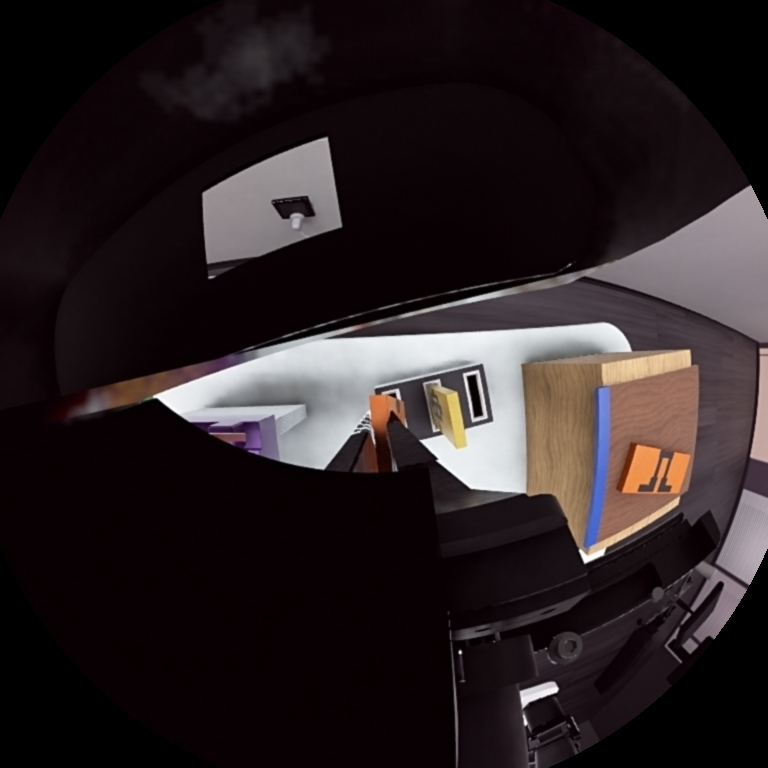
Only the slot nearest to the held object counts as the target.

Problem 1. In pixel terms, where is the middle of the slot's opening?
(395,415)

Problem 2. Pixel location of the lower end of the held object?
(400,425)

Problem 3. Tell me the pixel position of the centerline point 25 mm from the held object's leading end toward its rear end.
(397,427)

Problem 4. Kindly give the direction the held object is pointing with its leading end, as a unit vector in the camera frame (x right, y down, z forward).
[0.14, 0.09, 0.99]

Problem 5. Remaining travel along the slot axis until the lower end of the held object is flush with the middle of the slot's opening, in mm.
Can't tell exactly from nearly end-on: roughly 18 to 42 mm. A side view would settle it.

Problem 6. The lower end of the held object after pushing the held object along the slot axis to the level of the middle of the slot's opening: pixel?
(398,418)

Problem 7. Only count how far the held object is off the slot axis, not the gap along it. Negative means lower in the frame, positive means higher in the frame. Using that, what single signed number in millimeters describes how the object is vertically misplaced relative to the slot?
-2 mm

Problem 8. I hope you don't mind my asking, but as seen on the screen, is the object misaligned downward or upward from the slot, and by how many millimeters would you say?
Downward, 2 mm

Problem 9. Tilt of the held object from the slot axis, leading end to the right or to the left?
right

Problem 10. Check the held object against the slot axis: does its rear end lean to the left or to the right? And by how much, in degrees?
8.3° left

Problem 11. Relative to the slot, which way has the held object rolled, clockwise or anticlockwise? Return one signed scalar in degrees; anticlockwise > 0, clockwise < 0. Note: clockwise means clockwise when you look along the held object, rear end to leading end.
-7.4

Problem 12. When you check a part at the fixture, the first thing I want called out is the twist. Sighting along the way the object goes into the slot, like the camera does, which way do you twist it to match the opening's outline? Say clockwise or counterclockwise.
counterclockwise

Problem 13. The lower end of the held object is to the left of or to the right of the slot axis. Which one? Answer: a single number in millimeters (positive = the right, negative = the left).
2

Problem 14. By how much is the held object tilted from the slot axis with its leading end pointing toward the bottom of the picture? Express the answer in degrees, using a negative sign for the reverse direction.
8.6
